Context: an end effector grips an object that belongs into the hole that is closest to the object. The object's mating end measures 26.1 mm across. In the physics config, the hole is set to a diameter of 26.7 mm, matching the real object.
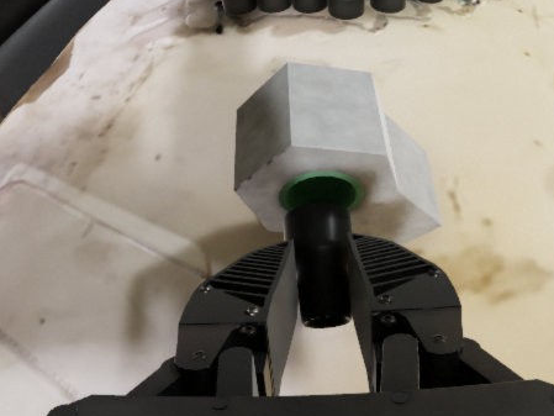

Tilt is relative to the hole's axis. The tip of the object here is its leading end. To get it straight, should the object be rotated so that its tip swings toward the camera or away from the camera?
Away from the camera

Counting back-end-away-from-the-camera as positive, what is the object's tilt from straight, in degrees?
5 degrees

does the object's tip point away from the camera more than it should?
no

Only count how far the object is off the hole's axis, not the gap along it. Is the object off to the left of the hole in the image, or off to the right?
It's off to the left.

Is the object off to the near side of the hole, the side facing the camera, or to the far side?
far

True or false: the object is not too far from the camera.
False

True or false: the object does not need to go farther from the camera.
True
